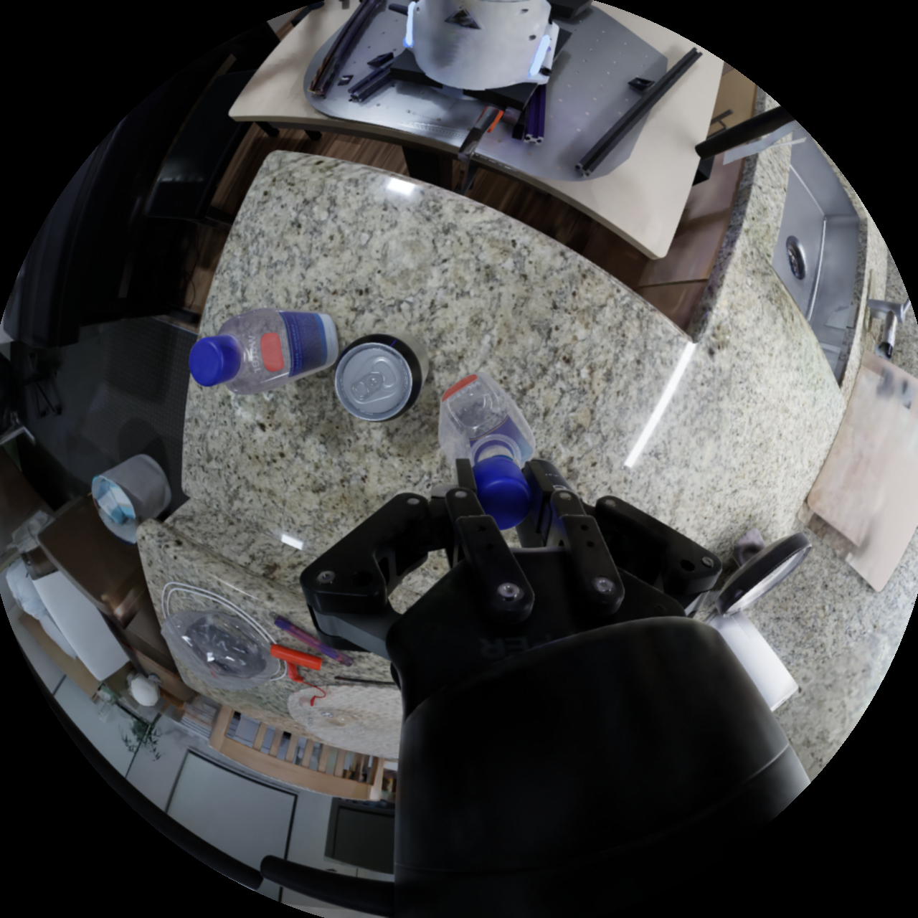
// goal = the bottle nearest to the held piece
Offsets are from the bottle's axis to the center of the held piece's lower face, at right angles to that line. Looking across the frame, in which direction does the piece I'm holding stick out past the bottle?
To the left.

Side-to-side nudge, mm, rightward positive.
4.2 mm

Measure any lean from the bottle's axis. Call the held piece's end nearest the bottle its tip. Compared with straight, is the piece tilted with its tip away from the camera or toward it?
It's tilted with its tip toward the camera.

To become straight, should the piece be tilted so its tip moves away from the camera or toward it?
It should be tilted so its tip moves away from the camera.

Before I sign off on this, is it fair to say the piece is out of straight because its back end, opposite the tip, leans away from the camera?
Yes

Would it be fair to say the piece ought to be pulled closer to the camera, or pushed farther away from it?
pushed

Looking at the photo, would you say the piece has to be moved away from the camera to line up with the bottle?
Yes

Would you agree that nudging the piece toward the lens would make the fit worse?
Yes
